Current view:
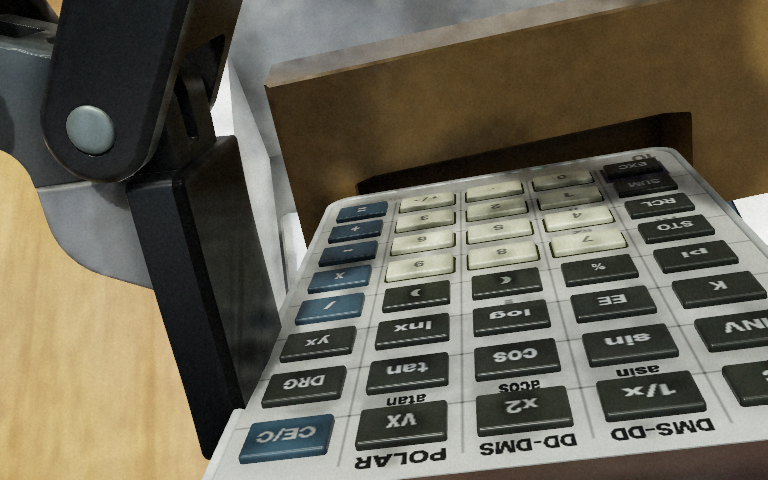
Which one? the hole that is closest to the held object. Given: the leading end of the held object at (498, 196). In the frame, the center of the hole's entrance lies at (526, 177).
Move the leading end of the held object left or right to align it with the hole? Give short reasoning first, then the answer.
Leading end at (498, 196), hole at (526, 177)
Gap along the axis ≈ 9.5 mm
Pushed straight in, it lands at (489, 183)
Its miss has a component of 37.1 px left
Scale that way ≈ 4.5 px/mm
Offset = 37.1 / 4.5 = 8.2 mm
=> Right

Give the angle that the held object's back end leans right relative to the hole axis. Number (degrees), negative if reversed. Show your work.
Leading end at (498, 196)
50 mm back along its center line: (514, 305)
If it were straight, that would be at (567, 302)
The difference has a component of 51.8 px left
At about 6.61 px/mm, that's 51.8 / 6.61 = 7.8 mm
Its back end leans asin(7.8 / 50) = 9° that way, so its leading end points right
=> -9

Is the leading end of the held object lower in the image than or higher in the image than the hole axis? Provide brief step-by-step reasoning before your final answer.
Leading end at (498, 196), hole at (526, 177)
Gap along the axis ≈ 9.5 mm
Pushed straight in, it lands at (489, 183)
Its miss has a component of 5.0 px down in the image
Scale that way ≈ 4.38 px/mm
Offset = 5.0 / 4.38 = 1.1 mm
=> Lower

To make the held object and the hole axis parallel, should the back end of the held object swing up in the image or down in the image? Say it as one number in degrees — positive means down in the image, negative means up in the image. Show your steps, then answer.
Leading end at (498, 196)
50 mm back along its center line: (514, 305)
If it were straight, that would be at (567, 302)
The difference has a component of 2.9 px down in the image
At about 6.07 px/mm, that's 2.9 / 6.07 = 0.5 mm
Its back end leans asin(0.5 / 50) = 1° that way, so its leading end points up in the image
=> -1
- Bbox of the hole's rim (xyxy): [353, 107, 694, 245]
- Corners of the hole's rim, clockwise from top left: (353, 180), (690, 107), (694, 175), (368, 245)
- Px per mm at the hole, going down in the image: 4.4
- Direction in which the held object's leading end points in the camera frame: [0.09, -0.37, 0.92]
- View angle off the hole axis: 22°
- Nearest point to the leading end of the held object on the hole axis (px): (537, 190)
